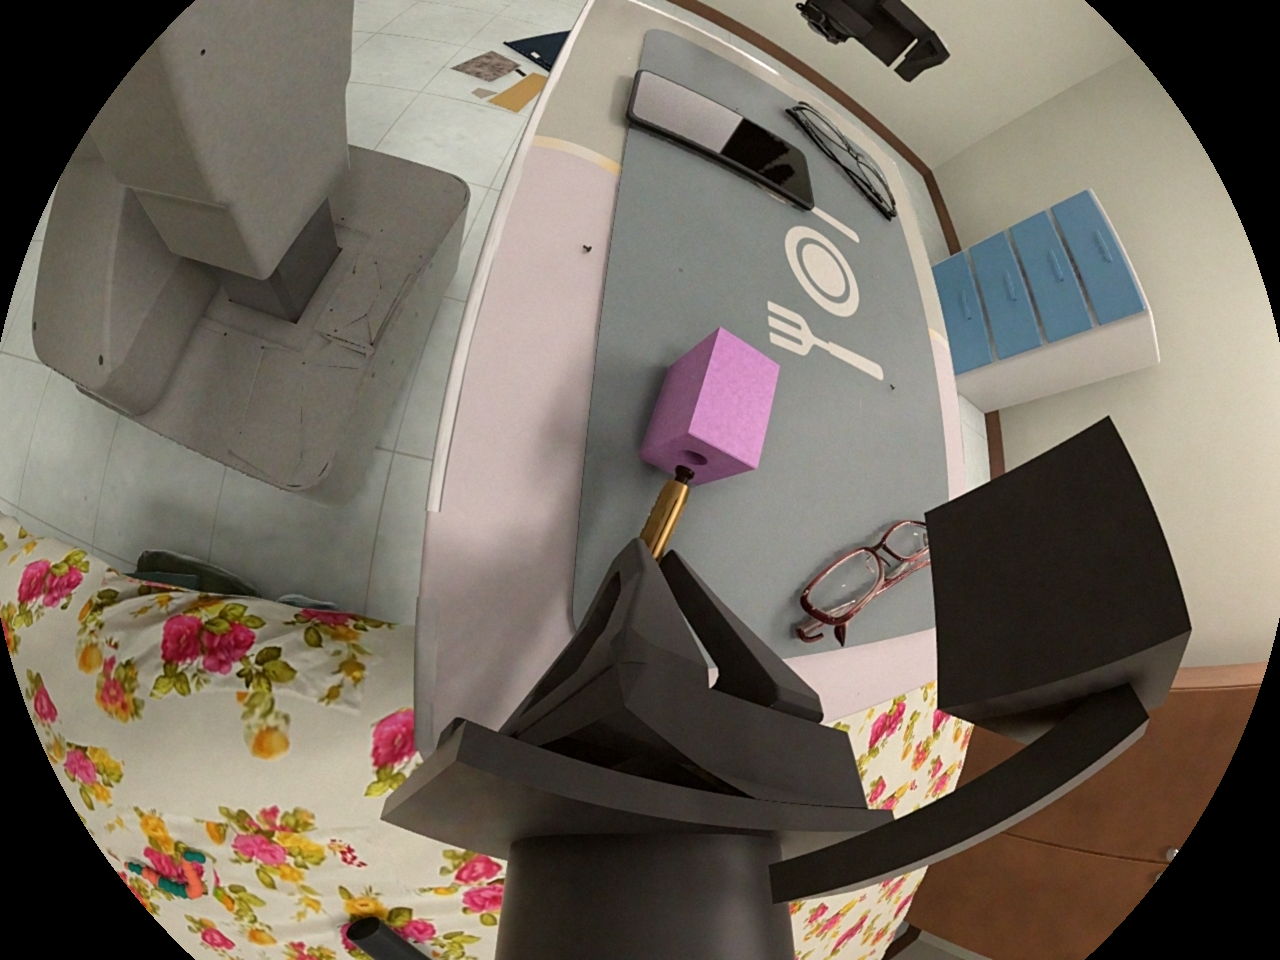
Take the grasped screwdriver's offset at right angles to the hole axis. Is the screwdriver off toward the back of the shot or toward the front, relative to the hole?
Toward the front
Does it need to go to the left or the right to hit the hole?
right
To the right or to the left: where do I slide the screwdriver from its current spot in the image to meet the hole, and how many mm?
To the right, 0.8 mm
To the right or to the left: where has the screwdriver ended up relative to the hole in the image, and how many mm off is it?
To the left, 0.8 mm
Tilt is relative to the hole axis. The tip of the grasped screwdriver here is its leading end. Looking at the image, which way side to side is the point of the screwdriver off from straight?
Right
